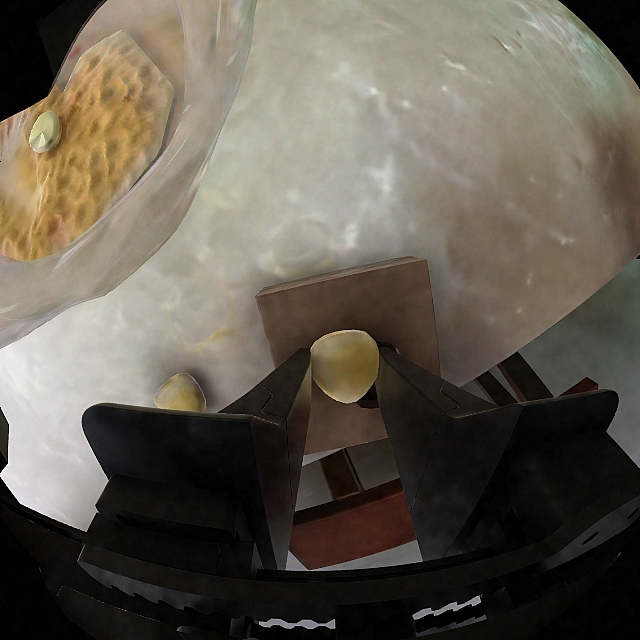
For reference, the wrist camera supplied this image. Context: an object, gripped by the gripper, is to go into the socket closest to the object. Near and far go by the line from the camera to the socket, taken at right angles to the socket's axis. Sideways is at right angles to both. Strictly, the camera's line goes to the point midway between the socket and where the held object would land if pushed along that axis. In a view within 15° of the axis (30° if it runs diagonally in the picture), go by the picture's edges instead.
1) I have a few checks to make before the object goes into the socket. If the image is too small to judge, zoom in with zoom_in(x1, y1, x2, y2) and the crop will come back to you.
zoom_in(250, 280, 440, 470)
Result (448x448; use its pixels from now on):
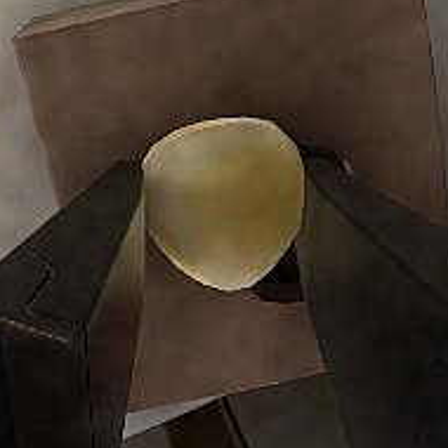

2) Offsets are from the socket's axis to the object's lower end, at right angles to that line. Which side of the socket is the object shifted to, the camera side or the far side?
The camera side, 14 mm.

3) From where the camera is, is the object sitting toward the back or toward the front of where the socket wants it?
front

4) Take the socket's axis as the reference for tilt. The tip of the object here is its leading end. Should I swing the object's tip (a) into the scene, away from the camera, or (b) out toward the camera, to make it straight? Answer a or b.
a

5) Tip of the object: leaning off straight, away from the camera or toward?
Toward

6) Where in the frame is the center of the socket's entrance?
[288, 228]

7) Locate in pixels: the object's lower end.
[224, 186]

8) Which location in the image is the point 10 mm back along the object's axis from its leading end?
[231, 224]

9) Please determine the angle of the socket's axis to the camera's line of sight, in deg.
27.2

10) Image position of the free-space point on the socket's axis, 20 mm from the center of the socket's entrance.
[312, 285]

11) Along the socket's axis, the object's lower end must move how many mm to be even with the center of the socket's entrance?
7 mm

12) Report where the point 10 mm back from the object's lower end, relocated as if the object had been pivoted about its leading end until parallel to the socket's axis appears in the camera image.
[232, 212]

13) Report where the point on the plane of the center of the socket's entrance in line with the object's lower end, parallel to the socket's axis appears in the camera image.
[220, 170]
